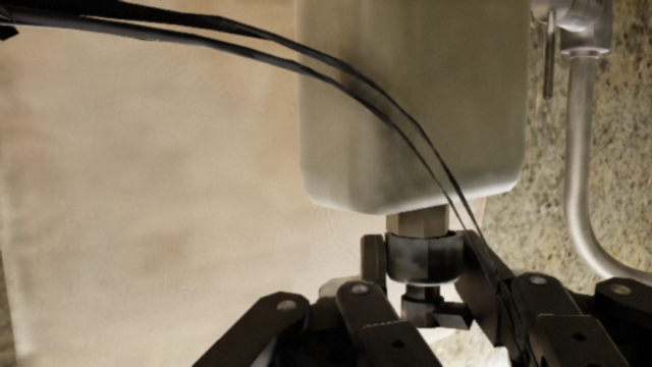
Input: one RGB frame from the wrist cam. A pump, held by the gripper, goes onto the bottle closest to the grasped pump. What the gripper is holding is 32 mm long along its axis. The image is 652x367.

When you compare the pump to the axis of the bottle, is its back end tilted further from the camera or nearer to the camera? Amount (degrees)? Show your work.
Leading end at (423, 231)
30 mm back along its center line: (422, 320)
If it were straight, that would be at (421, 317)
The difference has a component of 3.4 px nearer to the camera
At about 1.3 px/mm, that's 3.4 / 1.3 = 2.6 mm
Its back end leans asin(2.6 / 30) = 5° that way, so its leading end points further from the camera
Answer: 5 deg nearer
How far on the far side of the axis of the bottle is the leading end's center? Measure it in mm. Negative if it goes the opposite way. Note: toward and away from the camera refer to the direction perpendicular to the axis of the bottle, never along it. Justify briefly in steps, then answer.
Leading end at (423, 231), bottle at (417, 229)
Gap along the axis ≈ 2.1 mm
Pushed straight on, it lands at (423, 225)
Its miss has a component of 4.3 px further from the camera
Scale that way ≈ 0.78 px/mm
Offset = 4.3 / 0.78 = 5.5 mm
Answer: 5.5
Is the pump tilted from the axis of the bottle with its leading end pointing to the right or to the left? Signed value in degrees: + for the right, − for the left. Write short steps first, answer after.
Leading end at (423, 231)
30 mm back along its center line: (422, 320)
If it were straight, that would be at (421, 317)
The difference has a component of 0.5 px to the right
At about 3.03 px/mm, that's 0.5 / 3.03 = 0.2 mm
Its back end leans asin(0.2 / 30) = 0° that way
Answer: 0
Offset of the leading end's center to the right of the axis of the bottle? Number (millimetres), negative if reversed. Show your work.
Leading end at (423, 231), bottle at (417, 229)
Gap along the axis ≈ 2.1 mm
Pushed straight on, it lands at (423, 225)
Its miss has a component of 6.0 px to the right
Scale that way ≈ 3.15 px/mm
Offset = 6.0 / 3.15 = 1.9 mm
Answer: 1.9
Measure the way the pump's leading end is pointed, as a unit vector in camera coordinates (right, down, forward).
[0.00, -1.00, -0.08]
